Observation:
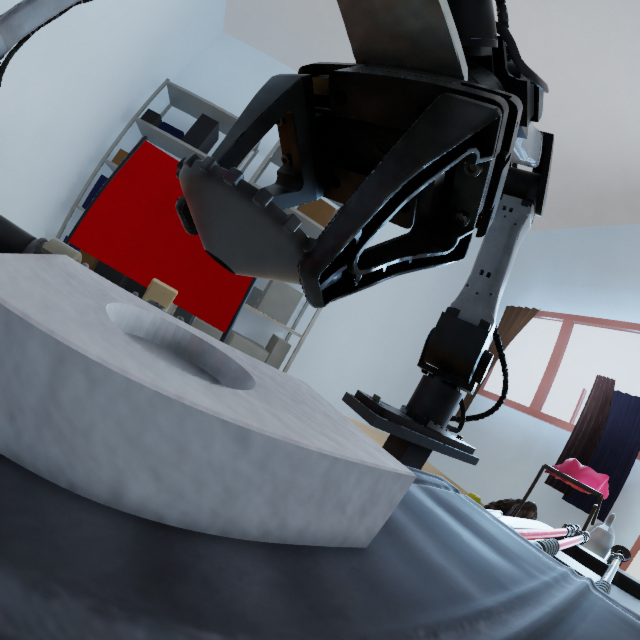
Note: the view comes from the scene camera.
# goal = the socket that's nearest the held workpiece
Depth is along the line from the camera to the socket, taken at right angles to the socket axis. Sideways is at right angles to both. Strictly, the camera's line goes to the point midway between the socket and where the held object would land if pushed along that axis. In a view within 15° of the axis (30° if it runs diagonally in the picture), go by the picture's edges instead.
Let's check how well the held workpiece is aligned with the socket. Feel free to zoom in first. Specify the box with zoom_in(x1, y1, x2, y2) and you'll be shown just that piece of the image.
zoom_in(40, 200, 310, 470)
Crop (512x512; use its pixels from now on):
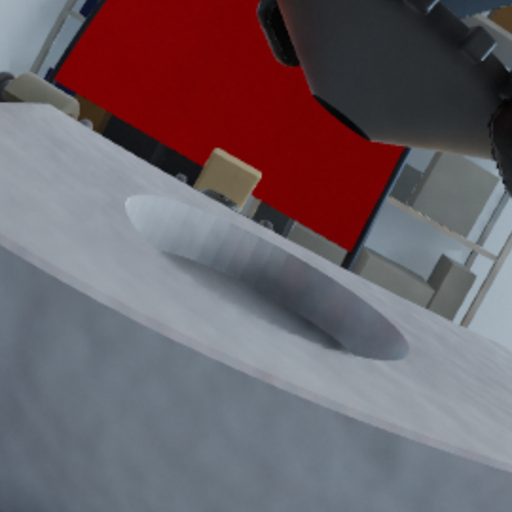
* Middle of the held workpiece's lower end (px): (341, 118)
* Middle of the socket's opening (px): (270, 272)
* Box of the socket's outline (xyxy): [125, 194, 409, 360]
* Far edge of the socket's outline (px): (281, 248)
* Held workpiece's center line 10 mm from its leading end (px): (383, 65)
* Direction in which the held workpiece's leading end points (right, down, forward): [-0.58, 0.80, -0.15]
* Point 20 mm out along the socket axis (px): (334, 151)
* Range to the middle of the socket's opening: 9.1 cm
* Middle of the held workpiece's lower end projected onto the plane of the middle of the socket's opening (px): (261, 266)
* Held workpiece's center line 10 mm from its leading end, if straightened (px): (376, 60)
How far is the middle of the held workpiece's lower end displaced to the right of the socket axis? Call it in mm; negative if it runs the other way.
-1.6
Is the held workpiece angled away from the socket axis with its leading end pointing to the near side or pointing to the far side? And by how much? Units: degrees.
3° to the near side
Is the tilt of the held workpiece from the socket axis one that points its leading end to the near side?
Yes
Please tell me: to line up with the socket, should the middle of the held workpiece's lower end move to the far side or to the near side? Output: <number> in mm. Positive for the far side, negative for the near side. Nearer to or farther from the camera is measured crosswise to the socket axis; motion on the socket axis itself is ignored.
-1.1
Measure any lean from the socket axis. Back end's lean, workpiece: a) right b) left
a
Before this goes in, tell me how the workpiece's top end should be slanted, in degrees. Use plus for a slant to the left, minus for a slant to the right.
+8°
